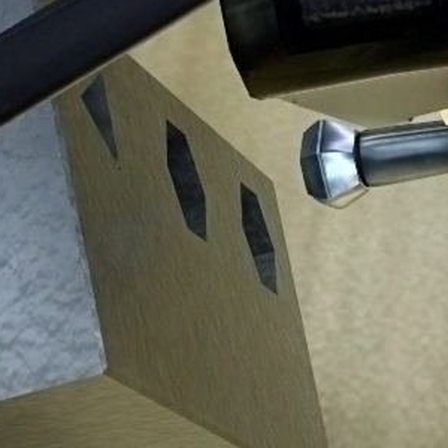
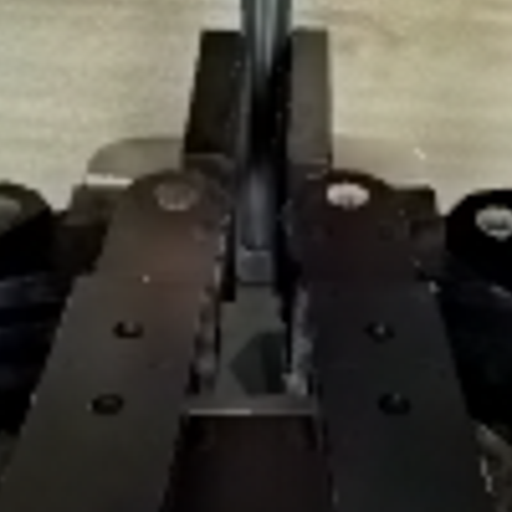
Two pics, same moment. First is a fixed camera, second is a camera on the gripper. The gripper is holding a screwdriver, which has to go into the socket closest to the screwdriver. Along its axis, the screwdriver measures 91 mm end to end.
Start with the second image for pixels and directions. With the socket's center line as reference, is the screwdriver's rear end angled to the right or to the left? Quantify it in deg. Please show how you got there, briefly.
Leading end at x=258, y=273
30 mm back along its center line: x=263, y=121
If it were straight, that would be at x=234, y=123
The difference has a component of 28.6 px to the right
At about 6.66 px/mm, that's 28.6 / 6.66 = 4.3 mm
Its rear end leans asin(4.3 / 30) = 8° that way, so its leading end points to the left
Answer: right, 8°
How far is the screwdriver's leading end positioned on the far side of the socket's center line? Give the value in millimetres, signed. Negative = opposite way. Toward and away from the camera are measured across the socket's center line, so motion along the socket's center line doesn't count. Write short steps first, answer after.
The second image: leading end at x=258, y=273, socket at x=278, y=361
The first image: leading end at x=308, y=168, socket at x=186, y=181
Let g be the gap along the axis, d the offset away from the second image's camera, and s the offset to the right in the second image
s ≈ -0.9 mm
In the second image it looks 14.4 mm out along the axis: 0.7 g + 0.72 d = 14.4
In the first image it looks 15.7 mm out along the axis: 0.97 g + 0.18 d - 0.14 s = 15.7
Solving: g = 15.1 mm, d = 5.4 mm
Answer: 5.4
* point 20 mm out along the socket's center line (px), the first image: x=333, y=140
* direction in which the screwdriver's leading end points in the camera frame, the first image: [-0.95, 0.15, 0.27]
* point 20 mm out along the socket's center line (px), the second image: x=264, y=271
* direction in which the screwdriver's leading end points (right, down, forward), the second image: [-0.07, 0.86, 0.50]
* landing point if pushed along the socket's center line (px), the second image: x=269, y=338
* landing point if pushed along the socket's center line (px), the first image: x=200, y=198
